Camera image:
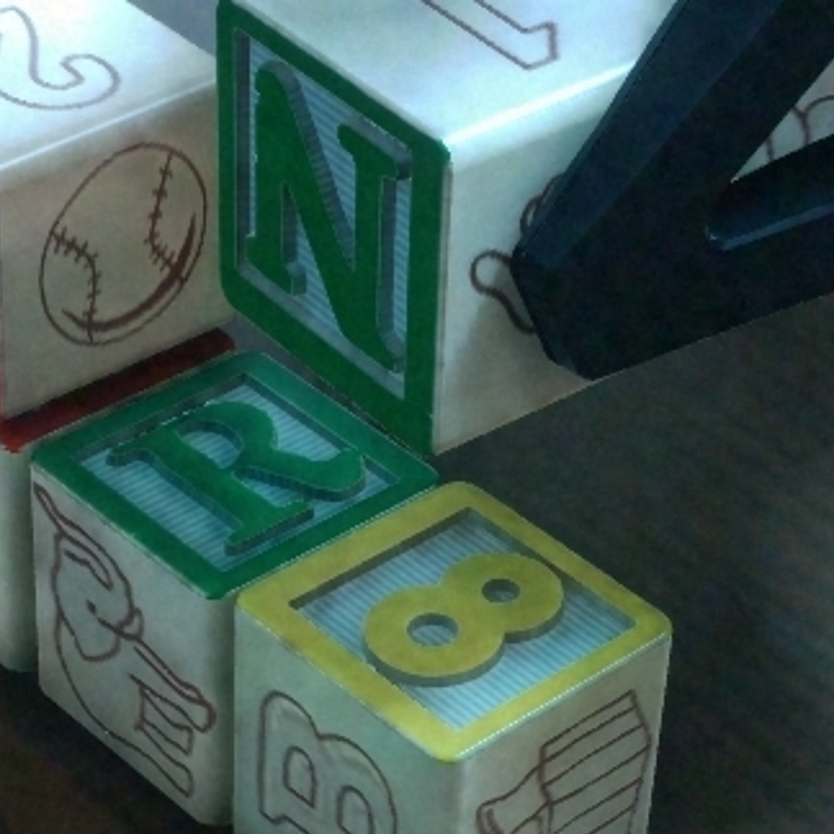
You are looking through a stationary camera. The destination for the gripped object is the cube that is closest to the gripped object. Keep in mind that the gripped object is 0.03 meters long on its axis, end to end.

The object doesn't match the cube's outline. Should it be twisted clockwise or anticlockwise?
anticlockwise

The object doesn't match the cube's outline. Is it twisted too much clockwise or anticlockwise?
clockwise

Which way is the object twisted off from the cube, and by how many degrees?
Clockwise, 4°

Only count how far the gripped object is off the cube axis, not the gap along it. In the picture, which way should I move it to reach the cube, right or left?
right

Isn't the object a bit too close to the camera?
Yes

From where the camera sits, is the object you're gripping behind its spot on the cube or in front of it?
In front

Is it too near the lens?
Yes
